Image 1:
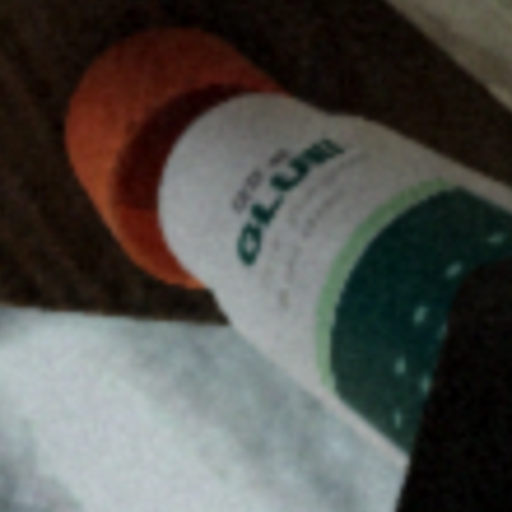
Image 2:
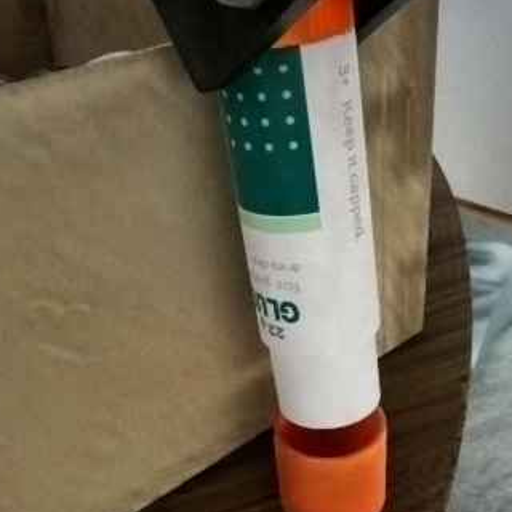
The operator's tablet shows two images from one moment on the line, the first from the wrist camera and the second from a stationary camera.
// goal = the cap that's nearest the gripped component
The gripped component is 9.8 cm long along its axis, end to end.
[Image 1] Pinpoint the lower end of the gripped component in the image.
[255, 192]
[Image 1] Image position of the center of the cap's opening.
[218, 182]
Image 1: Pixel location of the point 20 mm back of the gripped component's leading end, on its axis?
[326, 238]
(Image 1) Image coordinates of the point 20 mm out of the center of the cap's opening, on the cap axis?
[271, 242]
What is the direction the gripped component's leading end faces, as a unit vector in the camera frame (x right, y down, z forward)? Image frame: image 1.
[-0.48, -0.15, 0.87]
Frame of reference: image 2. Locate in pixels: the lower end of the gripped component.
[329, 398]
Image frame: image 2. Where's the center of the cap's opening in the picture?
[329, 422]
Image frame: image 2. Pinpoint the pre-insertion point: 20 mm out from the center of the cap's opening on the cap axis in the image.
[325, 352]
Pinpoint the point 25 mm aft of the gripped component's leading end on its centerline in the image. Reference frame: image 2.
[317, 303]
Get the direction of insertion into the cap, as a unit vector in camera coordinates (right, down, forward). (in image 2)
[0.05, 0.80, 0.59]
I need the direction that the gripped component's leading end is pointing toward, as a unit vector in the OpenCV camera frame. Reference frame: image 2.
[0.12, 0.84, 0.52]
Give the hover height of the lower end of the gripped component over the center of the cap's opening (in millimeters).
5
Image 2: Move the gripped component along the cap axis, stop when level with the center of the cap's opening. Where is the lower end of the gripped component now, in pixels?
[330, 413]
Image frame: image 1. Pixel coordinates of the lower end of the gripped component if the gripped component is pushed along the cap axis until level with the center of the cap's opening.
[244, 180]
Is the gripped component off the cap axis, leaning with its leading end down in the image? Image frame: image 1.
Yes
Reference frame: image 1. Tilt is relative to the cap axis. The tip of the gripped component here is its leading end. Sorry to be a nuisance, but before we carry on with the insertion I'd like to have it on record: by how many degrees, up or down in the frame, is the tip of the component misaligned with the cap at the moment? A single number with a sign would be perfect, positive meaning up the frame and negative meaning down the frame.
-4°
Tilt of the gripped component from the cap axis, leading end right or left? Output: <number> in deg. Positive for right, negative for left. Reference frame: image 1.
-5
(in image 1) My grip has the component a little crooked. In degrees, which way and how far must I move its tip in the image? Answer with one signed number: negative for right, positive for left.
-5°
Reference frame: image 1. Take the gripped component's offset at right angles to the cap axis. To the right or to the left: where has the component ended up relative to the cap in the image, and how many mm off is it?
To the right, 3 mm
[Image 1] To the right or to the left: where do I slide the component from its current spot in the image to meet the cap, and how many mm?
To the left, 3 mm
